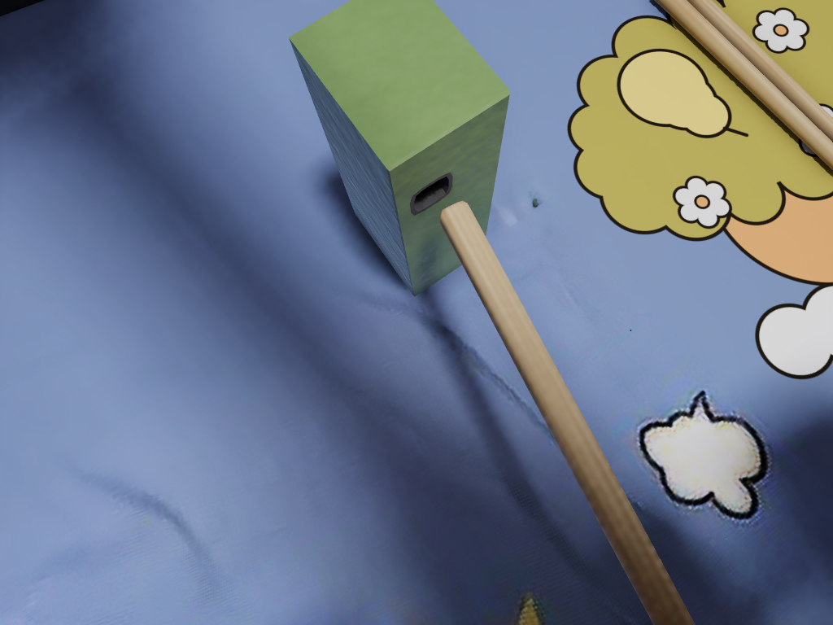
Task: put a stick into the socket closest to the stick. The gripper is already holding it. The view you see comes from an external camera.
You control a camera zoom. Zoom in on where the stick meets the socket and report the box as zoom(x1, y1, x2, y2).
zoom(370, 110, 560, 300)
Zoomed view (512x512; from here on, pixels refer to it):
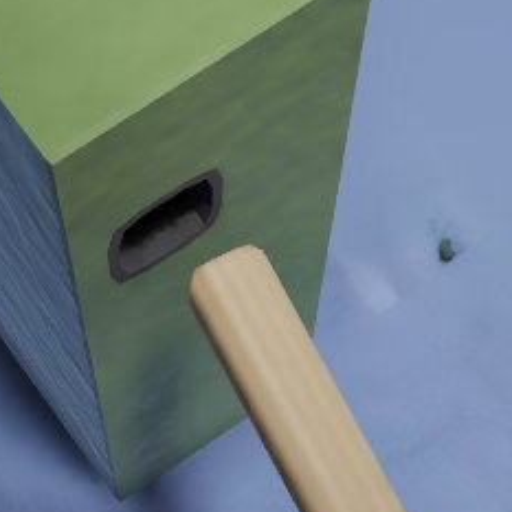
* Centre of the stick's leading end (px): [220, 268]
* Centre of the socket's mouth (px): [166, 227]
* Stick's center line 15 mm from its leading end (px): [313, 440]
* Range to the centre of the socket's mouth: 12.3 cm
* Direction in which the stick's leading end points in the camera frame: [-0.44, -0.88, 0.19]
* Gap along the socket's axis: 6.5 mm
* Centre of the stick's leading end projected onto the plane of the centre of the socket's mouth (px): [171, 204]

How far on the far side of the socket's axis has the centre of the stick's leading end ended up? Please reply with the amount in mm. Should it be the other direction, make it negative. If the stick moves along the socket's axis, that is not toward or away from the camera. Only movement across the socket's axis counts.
-3.1

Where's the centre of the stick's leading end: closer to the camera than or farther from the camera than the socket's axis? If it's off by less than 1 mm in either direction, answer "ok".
Closer

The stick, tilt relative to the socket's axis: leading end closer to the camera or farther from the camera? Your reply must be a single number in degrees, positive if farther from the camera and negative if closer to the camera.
-2

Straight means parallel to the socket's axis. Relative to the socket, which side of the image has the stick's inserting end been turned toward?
Right

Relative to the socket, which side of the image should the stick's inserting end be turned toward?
Left
